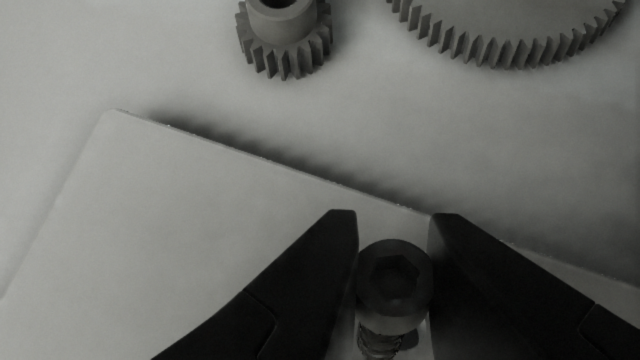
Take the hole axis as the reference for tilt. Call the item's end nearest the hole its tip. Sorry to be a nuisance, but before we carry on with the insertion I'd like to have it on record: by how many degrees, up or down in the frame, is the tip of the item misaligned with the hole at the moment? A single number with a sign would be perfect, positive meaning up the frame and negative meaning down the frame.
-9°
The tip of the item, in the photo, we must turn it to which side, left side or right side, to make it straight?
right
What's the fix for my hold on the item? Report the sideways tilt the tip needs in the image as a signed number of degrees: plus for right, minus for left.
3°
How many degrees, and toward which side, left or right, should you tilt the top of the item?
3 degrees, left
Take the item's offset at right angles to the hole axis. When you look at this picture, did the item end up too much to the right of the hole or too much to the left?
left
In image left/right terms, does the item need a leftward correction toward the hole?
No
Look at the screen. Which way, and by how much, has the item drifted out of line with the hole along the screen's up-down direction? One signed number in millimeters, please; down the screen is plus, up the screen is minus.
+3.9 mm
